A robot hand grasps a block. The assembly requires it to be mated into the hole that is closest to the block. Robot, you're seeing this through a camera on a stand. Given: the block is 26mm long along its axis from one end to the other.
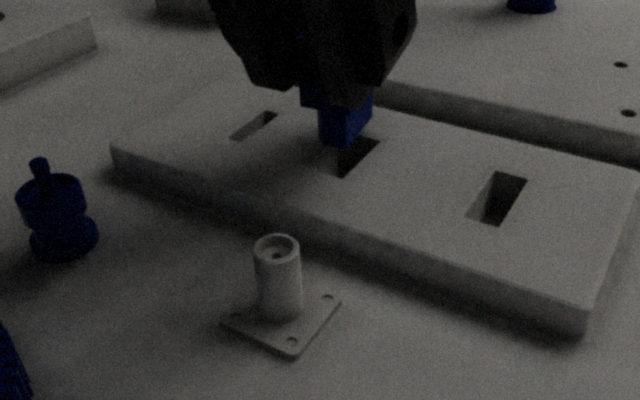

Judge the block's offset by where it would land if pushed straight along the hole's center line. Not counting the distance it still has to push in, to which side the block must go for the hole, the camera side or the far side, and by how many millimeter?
To the camera side, 5 mm.
